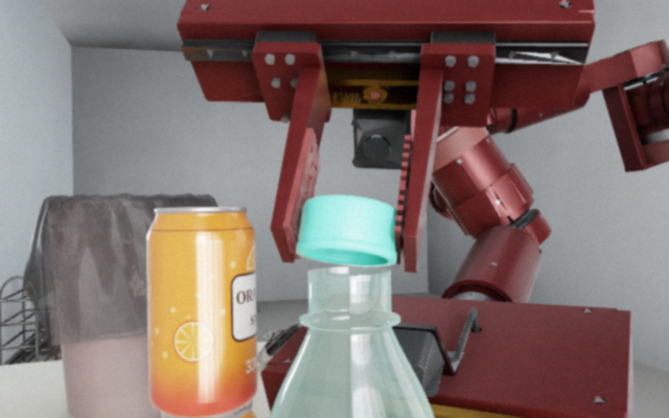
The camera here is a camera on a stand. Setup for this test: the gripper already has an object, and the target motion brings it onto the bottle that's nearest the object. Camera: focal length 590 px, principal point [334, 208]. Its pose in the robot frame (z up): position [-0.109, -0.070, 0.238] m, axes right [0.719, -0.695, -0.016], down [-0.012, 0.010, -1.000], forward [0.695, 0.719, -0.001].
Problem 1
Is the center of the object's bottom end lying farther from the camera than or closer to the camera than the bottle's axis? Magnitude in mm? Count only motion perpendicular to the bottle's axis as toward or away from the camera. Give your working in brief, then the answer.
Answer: Bottom at [345, 257], bottle at [349, 315]
Gap along the axis ≈ 19.6 mm
Pushed straight on, it lands at [346, 317]
Its miss has a component of 1.2 px closer to the camera
Scale that way ≈ 0.55 px/mm
Offset = 1.2 / 0.55 = 2.2 mm
=> closer, 2.2 mm
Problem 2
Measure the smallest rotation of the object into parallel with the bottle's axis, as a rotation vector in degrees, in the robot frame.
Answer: [5, -15, 0]
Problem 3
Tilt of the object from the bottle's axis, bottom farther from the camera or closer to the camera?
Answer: closer
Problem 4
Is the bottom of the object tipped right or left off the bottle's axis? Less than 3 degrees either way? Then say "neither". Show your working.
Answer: Bottom at [345, 257]
10 mm back along its center line: [348, 228]
If it were straight, that would be at [345, 227]
The difference has a component of 3.5 px right
At about 3.02 px/mm, that's 3.5 / 3.02 = 1.2 mm
Its top leans asin(1.2 / 10) = 7° that way, so its bottom points left
=> left
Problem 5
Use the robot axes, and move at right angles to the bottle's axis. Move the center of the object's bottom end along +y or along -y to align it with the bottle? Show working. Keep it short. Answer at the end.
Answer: Move right ≈ 1.0 mm, along [0.70, -0.71, 0.00]
Move farther from the camera ≈ 2.2 mm, along [0.71, 0.70, 0.00]
y: 1.0 × -0.71 + 2.2 × 0.7 = 0.8 mm
=> +y
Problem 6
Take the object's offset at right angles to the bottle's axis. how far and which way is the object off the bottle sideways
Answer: 1.0 mm left
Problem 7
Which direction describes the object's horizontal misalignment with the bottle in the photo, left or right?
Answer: Left
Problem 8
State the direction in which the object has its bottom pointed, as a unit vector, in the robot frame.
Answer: [-0.26, -0.09, -0.96]
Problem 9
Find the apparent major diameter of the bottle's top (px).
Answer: 101 px
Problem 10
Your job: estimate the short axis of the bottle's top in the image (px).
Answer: 18 px
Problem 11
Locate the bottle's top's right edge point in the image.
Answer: [400, 315]
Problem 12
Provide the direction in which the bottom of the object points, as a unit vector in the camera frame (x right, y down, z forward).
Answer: [-0.10, 0.96, -0.24]
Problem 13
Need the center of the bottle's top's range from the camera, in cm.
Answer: 20.0 cm
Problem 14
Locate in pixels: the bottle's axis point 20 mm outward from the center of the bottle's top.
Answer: [348, 255]
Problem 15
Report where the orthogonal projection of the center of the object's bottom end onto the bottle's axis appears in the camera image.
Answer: [348, 257]
